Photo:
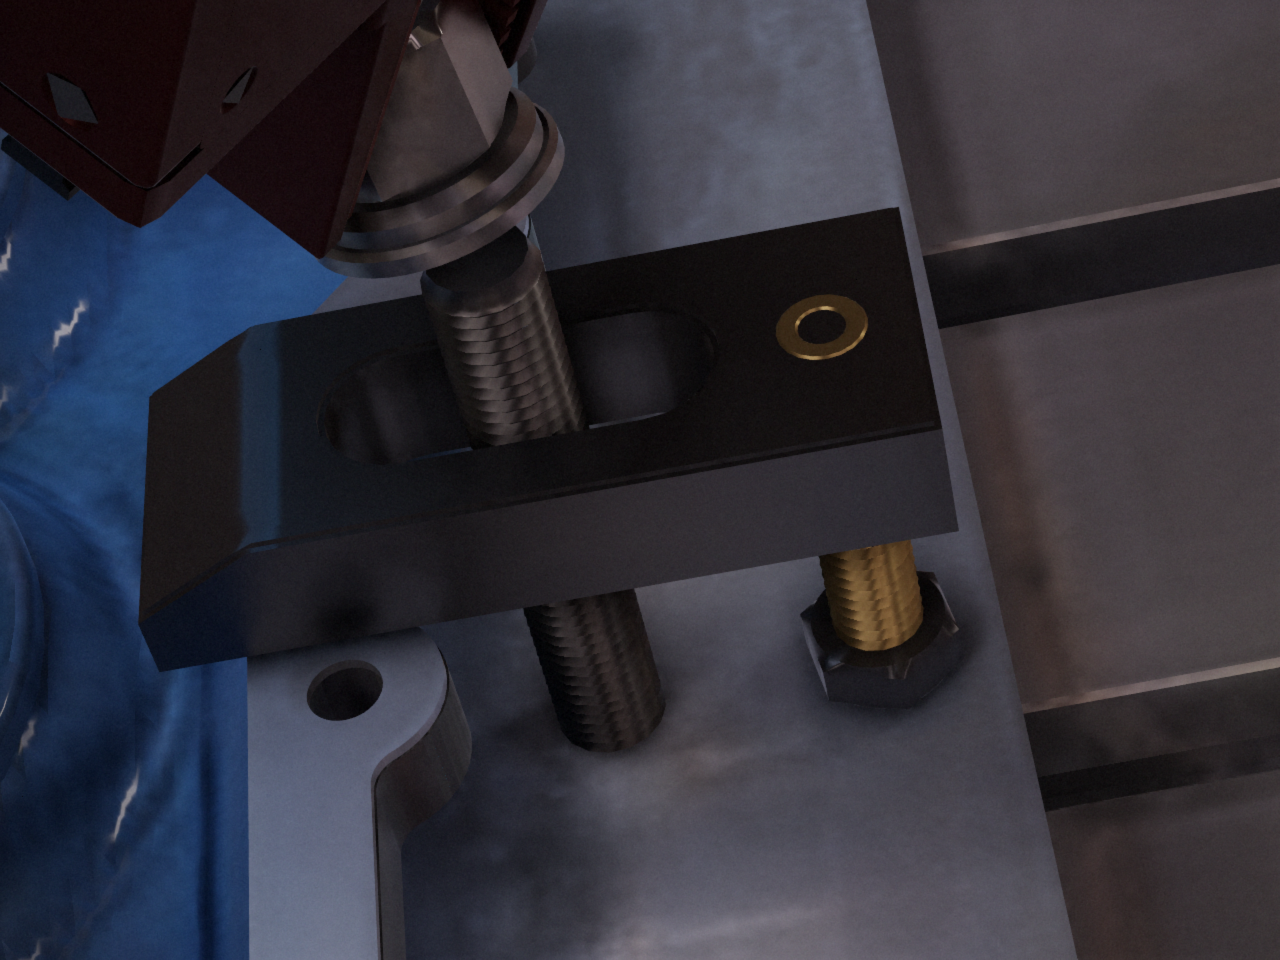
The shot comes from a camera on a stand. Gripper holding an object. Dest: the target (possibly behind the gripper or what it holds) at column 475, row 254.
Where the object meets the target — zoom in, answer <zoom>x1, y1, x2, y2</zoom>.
<zoom>210, 0, 660, 450</zoom>
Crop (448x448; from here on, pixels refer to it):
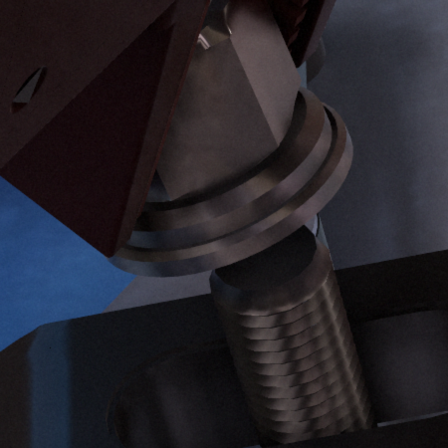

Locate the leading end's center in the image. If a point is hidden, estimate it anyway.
(224, 191)

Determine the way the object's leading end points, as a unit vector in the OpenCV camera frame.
[0.33, 0.75, 0.58]

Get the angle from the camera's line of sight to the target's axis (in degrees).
49

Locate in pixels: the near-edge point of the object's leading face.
(241, 259)

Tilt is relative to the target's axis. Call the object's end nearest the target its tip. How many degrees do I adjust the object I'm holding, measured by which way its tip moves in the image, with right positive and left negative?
-7°

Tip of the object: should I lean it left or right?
Left.

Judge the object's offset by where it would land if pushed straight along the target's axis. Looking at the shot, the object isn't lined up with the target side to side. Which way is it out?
Left

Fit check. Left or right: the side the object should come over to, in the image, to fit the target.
Right

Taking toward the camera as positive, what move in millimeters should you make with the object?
2.4 mm

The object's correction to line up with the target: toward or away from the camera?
Toward

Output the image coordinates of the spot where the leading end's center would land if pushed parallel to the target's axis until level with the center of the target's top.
(241, 246)

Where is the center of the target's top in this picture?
(264, 253)

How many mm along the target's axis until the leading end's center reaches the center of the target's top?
8.8 mm

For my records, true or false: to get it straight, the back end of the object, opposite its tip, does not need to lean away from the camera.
True

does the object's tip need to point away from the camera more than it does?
yes

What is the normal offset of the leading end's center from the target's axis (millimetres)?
3.4
